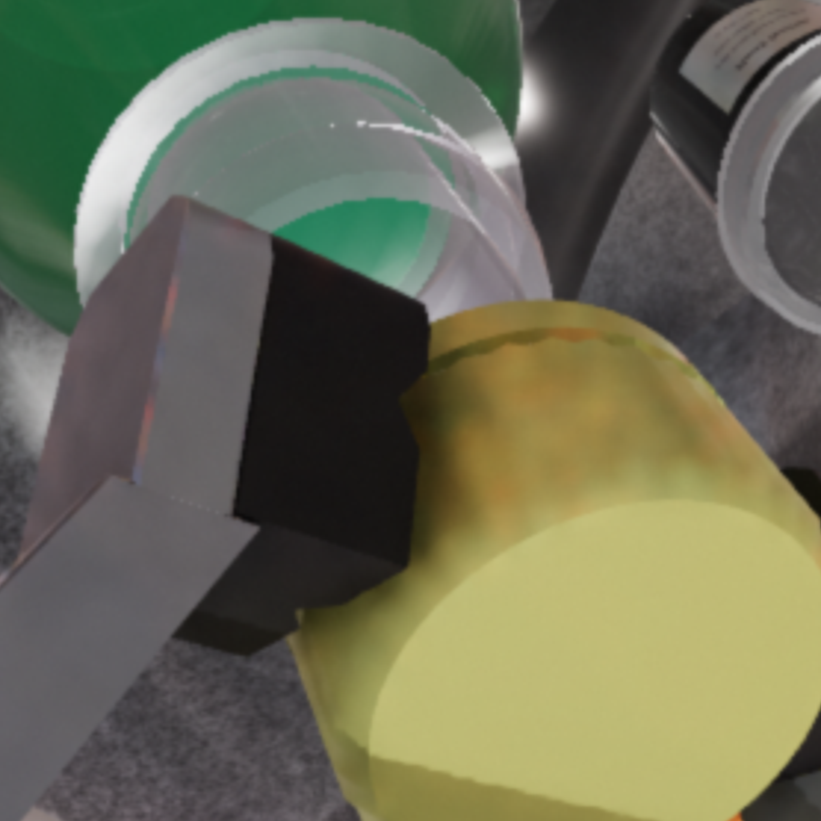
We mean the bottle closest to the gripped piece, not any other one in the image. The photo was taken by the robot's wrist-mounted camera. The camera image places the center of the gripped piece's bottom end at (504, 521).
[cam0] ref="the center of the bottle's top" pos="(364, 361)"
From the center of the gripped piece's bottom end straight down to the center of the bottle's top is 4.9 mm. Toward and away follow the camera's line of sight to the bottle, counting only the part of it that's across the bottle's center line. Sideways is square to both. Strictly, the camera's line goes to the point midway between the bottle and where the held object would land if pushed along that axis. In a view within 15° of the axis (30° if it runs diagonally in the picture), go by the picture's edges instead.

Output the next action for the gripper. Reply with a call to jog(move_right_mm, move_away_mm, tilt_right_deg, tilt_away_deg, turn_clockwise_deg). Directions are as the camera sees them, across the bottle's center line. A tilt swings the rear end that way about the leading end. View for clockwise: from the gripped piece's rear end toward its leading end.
jog(-2.9, -12.6, 0, 2, 0)
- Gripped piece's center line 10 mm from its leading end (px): (556, 613)
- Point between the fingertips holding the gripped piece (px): (561, 401)
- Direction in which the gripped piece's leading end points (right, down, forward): [-0.33, -0.49, 0.81]
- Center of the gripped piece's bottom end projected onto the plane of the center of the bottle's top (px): (481, 480)
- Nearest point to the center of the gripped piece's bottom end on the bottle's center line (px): (384, 400)
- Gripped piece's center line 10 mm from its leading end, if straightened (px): (559, 617)
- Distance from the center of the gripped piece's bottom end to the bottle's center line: 12.9 mm
